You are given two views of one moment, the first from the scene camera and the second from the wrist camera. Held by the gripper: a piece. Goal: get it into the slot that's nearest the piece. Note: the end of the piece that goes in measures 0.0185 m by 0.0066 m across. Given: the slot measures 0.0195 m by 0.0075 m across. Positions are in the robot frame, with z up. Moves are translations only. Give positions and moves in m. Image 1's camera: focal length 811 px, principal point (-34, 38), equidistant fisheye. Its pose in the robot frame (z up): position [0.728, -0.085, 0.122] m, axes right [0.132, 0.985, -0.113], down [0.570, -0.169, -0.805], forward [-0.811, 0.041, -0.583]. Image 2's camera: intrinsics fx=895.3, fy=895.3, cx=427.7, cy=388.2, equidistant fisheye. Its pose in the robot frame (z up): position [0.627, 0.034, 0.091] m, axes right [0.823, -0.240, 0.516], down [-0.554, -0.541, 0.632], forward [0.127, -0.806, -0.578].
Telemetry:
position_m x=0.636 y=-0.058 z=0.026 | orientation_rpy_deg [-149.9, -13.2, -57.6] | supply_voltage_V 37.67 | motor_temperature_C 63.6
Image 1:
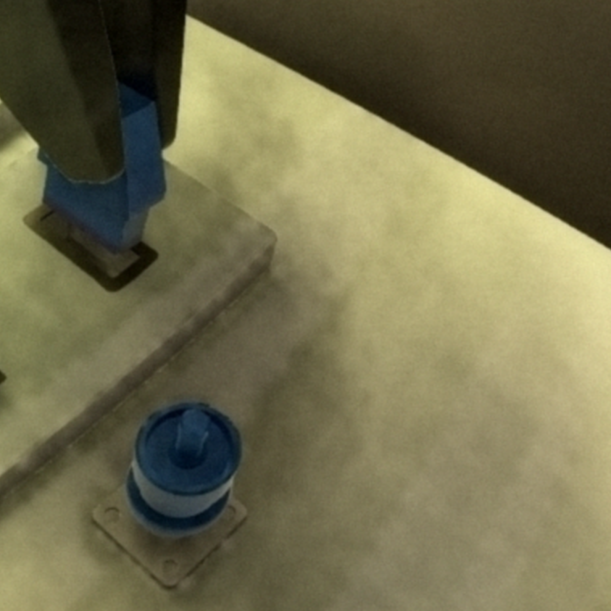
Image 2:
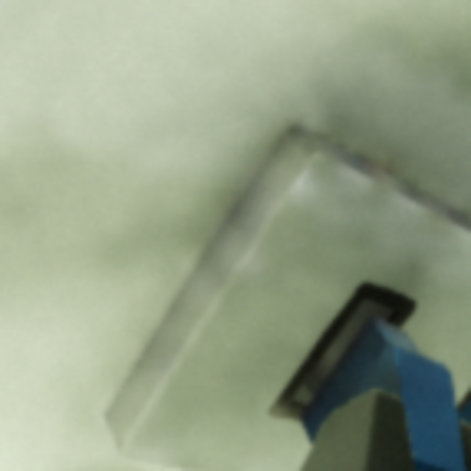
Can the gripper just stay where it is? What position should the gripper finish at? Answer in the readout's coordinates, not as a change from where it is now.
x=0.636 y=-0.058 z=0.026
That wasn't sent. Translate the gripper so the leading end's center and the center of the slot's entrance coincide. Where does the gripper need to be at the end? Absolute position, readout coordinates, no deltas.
x=0.637 y=-0.058 z=0.022
